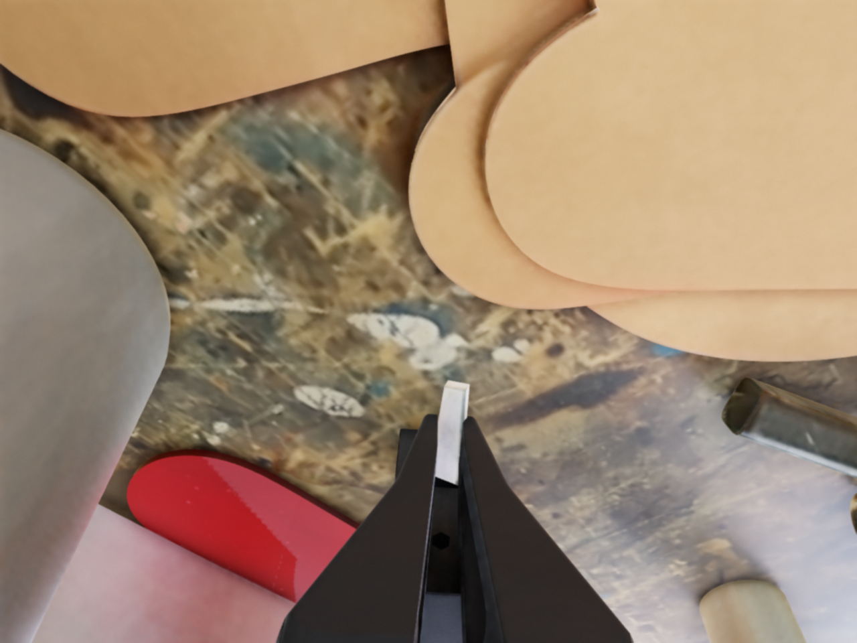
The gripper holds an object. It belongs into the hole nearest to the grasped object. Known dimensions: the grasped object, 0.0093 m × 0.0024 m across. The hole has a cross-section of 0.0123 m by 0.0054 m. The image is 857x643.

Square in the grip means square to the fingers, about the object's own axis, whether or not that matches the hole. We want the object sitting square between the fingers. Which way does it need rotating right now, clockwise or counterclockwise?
It needs rotating counterclockwise, by 23°.
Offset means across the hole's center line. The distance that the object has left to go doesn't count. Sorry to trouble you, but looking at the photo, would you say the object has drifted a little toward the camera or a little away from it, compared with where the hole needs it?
toward
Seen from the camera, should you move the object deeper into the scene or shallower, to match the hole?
Deeper
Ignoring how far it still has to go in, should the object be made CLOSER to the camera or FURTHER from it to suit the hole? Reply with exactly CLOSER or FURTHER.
FURTHER
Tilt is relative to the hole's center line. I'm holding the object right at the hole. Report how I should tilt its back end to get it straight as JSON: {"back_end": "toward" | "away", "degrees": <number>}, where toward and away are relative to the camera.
{"back_end": "away", "degrees": 2}
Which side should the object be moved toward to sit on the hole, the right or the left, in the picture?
left
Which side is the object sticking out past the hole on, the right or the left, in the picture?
right
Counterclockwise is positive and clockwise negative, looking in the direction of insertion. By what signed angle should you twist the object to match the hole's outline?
+23°
